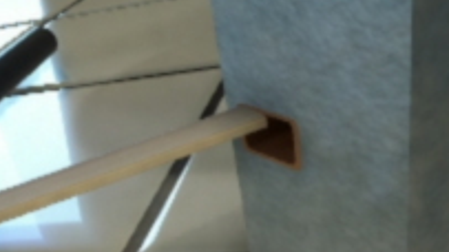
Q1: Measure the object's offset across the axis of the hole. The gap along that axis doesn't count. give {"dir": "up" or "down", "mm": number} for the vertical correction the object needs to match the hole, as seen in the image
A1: {"dir": "down", "mm": 2.9}
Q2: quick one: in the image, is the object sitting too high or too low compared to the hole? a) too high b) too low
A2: a
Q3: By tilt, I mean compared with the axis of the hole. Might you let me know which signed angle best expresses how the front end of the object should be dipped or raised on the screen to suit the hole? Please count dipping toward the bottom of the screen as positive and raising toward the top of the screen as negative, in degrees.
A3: -4°
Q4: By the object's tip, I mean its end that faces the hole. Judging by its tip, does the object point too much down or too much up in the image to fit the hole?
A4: down
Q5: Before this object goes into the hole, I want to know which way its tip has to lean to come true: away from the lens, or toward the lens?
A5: Away from the lens
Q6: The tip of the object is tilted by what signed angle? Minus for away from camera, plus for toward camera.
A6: +9°
